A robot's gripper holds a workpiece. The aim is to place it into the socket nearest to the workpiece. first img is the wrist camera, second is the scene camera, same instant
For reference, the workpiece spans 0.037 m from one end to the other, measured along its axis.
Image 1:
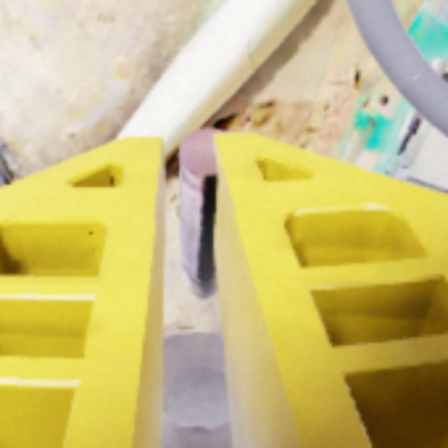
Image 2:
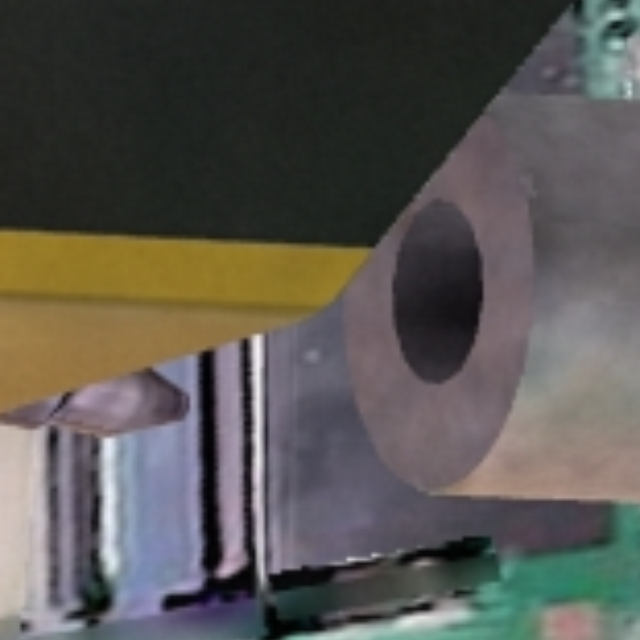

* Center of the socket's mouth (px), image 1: (199, 397)
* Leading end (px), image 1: (203, 294)
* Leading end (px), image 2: (181, 406)
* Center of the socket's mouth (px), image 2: (437, 291)
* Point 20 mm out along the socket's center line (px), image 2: (156, 278)
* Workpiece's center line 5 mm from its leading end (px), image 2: (116, 393)
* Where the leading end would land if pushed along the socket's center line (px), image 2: (395, 415)
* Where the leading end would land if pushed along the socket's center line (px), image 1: (198, 348)
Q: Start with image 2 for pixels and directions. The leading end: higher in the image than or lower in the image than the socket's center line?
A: Lower
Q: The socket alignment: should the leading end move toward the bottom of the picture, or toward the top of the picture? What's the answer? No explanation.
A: Up
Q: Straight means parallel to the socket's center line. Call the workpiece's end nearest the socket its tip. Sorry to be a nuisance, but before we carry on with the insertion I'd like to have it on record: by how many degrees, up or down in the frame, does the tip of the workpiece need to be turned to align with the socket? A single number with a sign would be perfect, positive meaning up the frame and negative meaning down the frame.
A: +7°
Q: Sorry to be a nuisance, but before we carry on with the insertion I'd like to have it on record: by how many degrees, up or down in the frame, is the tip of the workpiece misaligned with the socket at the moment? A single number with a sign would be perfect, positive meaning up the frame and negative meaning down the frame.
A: -7°
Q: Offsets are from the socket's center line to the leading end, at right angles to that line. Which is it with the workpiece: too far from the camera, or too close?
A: Too far from the camera, 5 mm.
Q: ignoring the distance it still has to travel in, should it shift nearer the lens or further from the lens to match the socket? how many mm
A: nearer the lens, 5 mm
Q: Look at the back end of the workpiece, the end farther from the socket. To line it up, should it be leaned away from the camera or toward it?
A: Away
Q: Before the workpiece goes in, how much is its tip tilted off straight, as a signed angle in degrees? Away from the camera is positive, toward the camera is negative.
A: +7°
